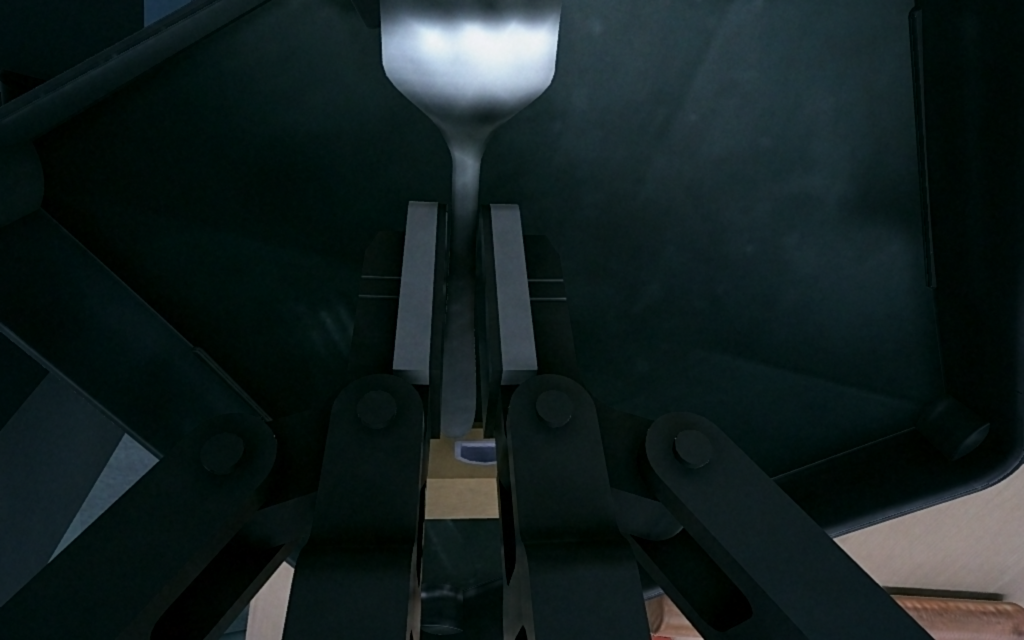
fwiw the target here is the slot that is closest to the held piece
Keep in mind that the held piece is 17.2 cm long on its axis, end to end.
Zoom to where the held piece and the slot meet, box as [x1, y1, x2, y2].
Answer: [360, 340, 540, 520]
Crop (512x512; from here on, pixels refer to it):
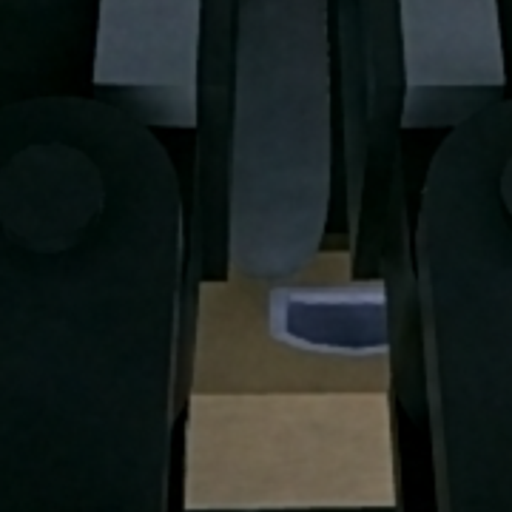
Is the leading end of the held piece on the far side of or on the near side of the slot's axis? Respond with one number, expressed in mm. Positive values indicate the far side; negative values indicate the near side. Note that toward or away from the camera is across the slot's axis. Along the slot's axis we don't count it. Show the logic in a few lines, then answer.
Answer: Leading end at (270, 272), slot at (354, 321)
Gap along the axis ≈ 3.6 mm
Pushed straight in, it lands at (269, 285)
Its miss has a component of 24.0 px to the far side
Scale that way ≈ 8.58 px/mm
Offset = 24.0 / 8.58 = 2.8 mm
Answer: 2.8
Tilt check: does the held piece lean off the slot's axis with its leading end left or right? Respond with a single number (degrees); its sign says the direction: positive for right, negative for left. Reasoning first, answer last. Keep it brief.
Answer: Leading end at (270, 272)
50 mm back along its center line: (282, 30)
If it were straight, that would be at (292, 35)
The difference has a component of 10.7 px left
At about 11.76 px/mm, that's 10.7 / 11.76 = 0.9 mm
Its back end leans asin(0.9 / 50) = 1° that way, so its leading end points right
Answer: 1
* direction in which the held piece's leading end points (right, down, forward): [-0.10, 0.57, 0.82]
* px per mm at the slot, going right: 9.1
